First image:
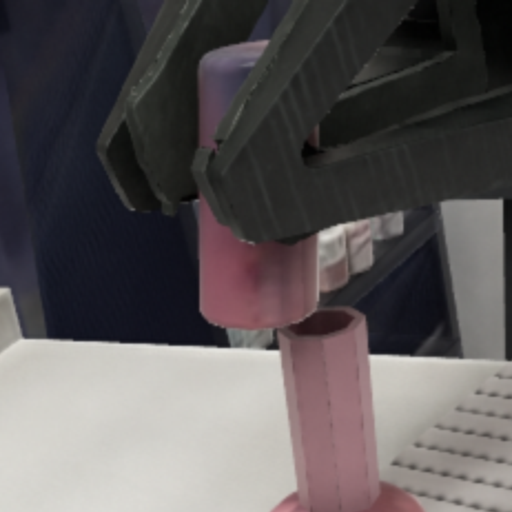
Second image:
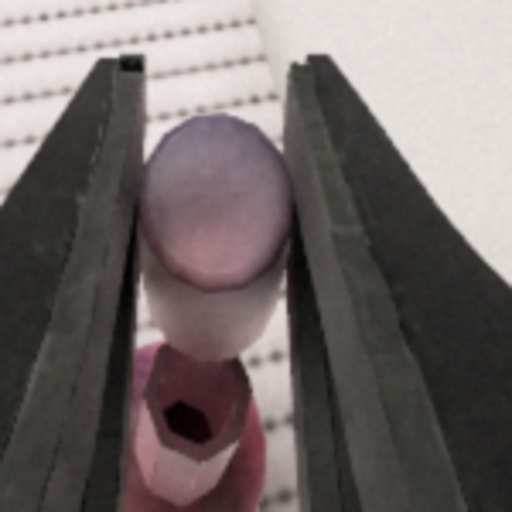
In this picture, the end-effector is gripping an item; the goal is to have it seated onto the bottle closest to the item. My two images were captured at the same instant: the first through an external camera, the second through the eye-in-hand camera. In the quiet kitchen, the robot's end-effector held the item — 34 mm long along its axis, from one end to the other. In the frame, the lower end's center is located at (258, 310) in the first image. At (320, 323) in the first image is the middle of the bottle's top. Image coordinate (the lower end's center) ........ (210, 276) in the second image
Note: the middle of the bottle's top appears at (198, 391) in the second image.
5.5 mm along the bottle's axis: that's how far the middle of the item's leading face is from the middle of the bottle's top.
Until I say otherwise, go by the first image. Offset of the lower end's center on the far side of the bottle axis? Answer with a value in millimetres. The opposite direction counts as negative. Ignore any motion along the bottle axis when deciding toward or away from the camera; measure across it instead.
-5.4

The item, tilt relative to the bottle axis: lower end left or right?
Left

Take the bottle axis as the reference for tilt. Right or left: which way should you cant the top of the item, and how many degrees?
Left, 7 degrees

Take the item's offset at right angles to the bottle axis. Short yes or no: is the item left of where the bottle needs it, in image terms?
Yes

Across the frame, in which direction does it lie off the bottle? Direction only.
left
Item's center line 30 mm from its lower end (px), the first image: (258, 80)
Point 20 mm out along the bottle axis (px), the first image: (306, 184)
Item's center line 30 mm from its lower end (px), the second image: (216, 205)
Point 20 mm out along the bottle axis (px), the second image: (214, 341)
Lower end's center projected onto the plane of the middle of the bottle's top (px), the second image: (206, 291)
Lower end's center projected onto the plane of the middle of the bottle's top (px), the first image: (263, 347)

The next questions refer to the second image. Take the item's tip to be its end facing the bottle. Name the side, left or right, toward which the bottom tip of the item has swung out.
right

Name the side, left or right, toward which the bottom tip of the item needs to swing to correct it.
left
